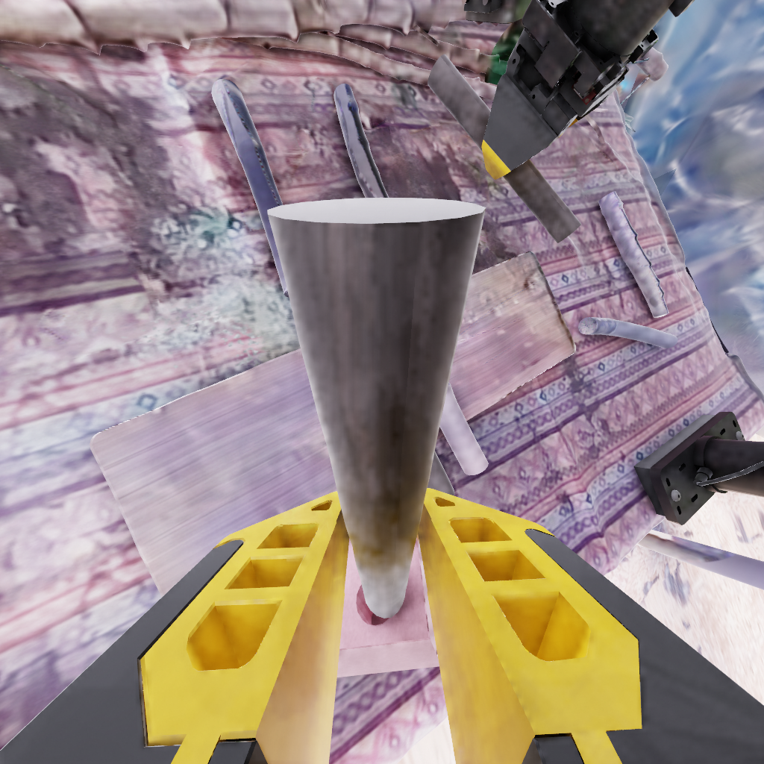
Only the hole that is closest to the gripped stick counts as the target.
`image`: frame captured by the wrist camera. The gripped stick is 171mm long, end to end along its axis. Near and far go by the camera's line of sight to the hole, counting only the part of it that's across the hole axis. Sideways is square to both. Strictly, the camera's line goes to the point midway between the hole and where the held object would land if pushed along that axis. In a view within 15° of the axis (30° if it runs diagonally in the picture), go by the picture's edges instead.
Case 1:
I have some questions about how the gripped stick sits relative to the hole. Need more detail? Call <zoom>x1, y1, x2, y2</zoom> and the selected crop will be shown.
<zoom>290, 450, 520, 680</zoom>
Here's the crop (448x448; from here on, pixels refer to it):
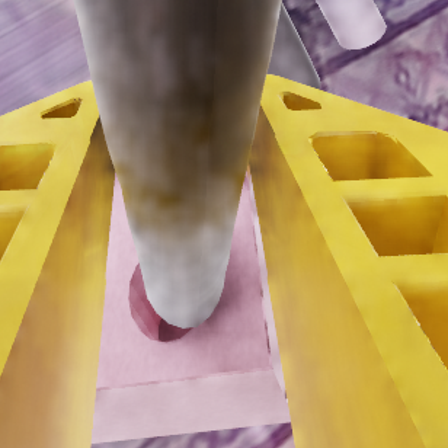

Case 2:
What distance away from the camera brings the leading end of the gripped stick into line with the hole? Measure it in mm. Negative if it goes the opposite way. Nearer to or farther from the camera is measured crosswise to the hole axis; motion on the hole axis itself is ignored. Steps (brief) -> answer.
Leading end at (184, 274), hole at (168, 287)
Gap along the axis ≈ 5.8 mm
Pushed straight in, it lands at (189, 284)
Its miss has a component of 13.0 px nearer to the camera
Scale that way ≈ 3.83 px/mm
Offset = 13.0 / 3.83 = 3.4 mm
=> 3.4

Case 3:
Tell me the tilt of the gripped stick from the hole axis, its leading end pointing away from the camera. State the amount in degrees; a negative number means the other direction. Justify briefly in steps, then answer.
Leading end at (184, 274)
50 mm back along its center line: (182, 218)
If it were straight, that would be at (128, 168)
The difference has a component of 66.5 px nearer to the camera
At about 4.18 px/mm, that's 66.5 / 4.18 = 15.9 mm
Its tail end leans asin(15.9 / 50) = 19° that way, so its leading end points further from the camera
=> 19

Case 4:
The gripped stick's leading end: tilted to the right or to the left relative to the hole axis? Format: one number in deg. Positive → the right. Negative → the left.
-5

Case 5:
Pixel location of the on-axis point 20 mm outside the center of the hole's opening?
(147, 251)

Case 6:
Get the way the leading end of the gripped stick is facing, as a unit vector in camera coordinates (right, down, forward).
[0.01, 0.77, 0.64]

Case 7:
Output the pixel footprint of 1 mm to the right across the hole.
4.0

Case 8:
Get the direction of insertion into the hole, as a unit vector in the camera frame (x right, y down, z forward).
[0.26, 0.86, 0.44]

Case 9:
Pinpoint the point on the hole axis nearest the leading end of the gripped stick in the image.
(162, 277)

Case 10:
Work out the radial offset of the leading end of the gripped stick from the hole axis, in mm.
6.2 mm

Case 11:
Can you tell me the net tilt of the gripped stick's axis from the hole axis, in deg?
19°
